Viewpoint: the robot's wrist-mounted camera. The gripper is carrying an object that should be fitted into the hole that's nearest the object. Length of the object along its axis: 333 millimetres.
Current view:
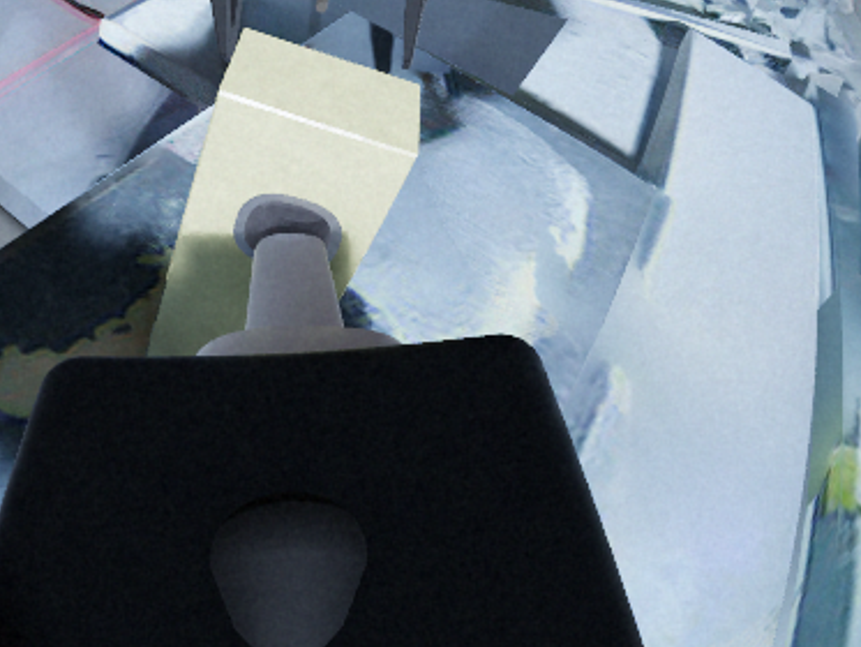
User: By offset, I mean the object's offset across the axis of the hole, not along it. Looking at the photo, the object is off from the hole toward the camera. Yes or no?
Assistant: Yes
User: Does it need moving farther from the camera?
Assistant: Yes.
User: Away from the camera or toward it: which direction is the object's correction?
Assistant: Away from the camera.
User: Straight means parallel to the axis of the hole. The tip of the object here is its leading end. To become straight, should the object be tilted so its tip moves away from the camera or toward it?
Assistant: It should be tilted so its tip moves away from the camera.
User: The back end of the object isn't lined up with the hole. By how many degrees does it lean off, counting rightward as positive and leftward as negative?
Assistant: +13.7°
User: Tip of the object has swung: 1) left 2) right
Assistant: 1
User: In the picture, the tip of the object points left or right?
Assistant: left
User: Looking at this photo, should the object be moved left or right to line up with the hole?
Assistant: It should be moved left.
